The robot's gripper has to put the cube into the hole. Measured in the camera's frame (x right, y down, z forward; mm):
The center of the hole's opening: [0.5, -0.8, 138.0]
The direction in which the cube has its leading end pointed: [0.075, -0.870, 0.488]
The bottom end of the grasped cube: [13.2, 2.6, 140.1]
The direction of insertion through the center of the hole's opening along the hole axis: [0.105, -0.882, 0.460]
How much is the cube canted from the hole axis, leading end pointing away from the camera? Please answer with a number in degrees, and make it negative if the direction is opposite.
1.7
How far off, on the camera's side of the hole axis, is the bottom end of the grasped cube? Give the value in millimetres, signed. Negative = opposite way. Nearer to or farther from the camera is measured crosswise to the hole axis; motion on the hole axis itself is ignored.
-3
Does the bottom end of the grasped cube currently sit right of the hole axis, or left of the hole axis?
right
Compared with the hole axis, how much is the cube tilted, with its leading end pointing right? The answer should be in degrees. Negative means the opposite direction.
-1.8
